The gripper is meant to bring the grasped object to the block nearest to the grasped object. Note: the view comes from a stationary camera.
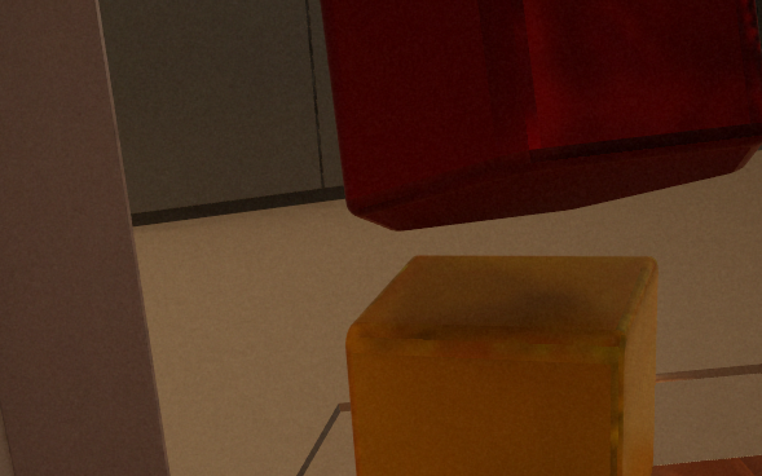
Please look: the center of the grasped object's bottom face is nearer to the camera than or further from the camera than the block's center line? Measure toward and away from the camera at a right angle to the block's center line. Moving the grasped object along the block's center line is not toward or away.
Nearer

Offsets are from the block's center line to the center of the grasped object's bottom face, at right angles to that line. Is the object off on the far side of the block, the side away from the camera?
No

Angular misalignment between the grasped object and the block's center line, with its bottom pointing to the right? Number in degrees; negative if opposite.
6

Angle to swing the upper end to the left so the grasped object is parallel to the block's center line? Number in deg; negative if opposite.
-6

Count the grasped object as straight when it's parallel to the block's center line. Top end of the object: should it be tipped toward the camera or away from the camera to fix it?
toward

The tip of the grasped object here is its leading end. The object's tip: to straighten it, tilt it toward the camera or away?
Away, by 22°.
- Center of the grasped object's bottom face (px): (551, 194)
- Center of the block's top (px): (504, 288)
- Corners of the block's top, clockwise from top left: (412, 250), (659, 250), (623, 337), (340, 328)
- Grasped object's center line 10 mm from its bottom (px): (538, 95)
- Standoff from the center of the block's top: 14 mm
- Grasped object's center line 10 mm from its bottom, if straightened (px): (549, 94)
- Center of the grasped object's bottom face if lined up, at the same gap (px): (500, 168)
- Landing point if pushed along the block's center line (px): (552, 324)
